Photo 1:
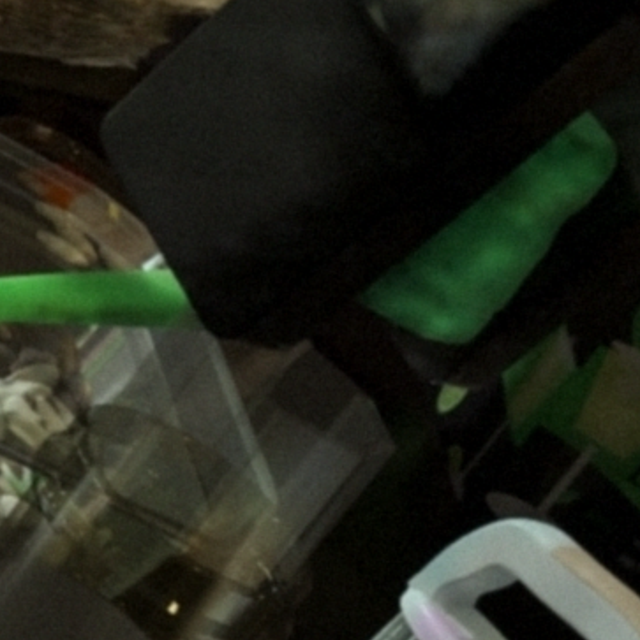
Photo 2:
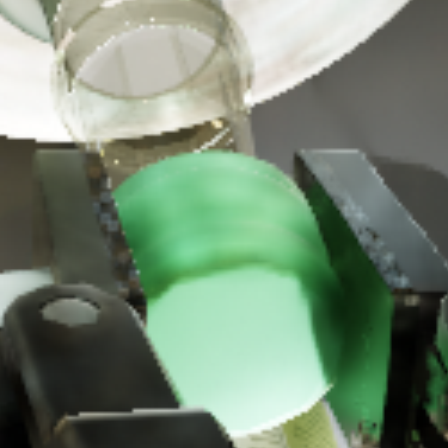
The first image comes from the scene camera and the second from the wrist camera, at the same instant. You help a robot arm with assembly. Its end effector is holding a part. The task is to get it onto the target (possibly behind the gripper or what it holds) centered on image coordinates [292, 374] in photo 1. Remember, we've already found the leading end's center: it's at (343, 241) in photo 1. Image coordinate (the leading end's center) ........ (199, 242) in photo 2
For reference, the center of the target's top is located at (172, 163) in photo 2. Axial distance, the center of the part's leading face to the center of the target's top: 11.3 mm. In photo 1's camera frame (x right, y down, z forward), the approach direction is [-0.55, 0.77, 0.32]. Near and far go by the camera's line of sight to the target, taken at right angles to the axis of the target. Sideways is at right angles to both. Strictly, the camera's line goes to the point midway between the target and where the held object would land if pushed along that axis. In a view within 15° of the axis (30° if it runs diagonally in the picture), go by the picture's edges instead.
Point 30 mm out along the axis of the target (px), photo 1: (525, 76)
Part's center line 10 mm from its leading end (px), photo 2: (215, 299)
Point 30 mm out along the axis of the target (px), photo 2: (217, 336)
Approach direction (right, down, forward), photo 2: [-0.02, -0.54, 0.84]
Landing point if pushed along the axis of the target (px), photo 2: (184, 182)
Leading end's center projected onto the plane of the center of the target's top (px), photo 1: (260, 349)
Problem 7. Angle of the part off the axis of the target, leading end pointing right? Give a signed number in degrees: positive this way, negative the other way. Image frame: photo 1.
-1
